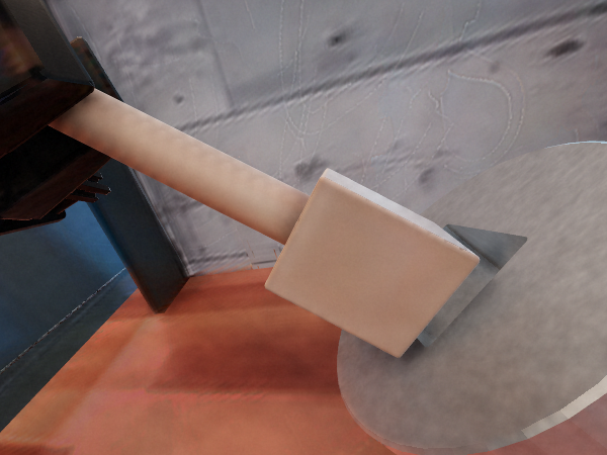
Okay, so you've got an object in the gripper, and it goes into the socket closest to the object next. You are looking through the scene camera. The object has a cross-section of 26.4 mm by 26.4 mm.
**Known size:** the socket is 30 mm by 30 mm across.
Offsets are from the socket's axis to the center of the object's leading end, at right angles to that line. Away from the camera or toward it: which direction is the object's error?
Toward the camera.

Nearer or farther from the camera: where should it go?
farther

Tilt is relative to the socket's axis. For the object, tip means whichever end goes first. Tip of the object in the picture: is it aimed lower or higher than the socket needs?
higher

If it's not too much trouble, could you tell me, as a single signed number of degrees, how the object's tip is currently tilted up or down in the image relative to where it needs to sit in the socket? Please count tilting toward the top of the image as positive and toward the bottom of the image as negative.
+11°

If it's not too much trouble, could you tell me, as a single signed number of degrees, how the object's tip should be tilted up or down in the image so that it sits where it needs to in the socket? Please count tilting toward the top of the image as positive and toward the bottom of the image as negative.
-11°

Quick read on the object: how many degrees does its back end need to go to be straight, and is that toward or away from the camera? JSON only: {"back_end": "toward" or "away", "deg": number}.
{"back_end": "toward", "deg": 3}

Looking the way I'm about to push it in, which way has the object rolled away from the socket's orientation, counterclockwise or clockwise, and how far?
Clockwise, 13°.

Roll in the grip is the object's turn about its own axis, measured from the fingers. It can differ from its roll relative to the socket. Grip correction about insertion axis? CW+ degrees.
-18°

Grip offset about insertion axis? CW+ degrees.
+18°

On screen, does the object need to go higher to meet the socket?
Yes
